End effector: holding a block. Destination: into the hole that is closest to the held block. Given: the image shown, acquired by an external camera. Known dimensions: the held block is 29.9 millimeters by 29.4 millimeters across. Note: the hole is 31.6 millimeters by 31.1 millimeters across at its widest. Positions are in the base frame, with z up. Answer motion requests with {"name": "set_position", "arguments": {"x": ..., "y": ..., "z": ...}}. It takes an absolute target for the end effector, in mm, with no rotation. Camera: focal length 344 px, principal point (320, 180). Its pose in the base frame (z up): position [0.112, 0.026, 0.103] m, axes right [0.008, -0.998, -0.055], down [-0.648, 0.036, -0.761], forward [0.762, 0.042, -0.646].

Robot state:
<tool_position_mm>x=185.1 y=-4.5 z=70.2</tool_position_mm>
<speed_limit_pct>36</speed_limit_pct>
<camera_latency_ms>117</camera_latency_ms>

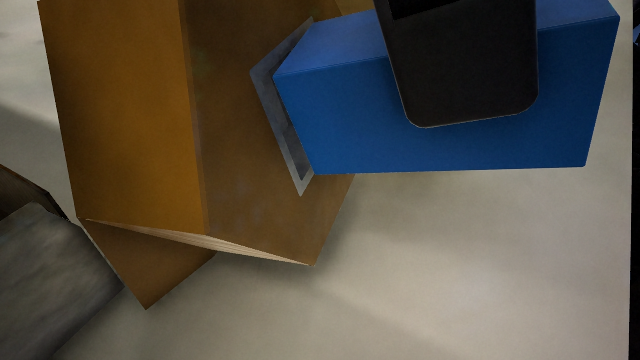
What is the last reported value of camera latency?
117 ms
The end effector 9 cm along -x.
{"name": "set_position", "arguments": {"x": 95.1, "y": -4.5, "z": 70.2}}
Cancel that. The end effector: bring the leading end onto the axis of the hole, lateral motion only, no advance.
{"name": "set_position", "arguments": {"x": 187.5, "y": -6.1, "z": 67.2}}
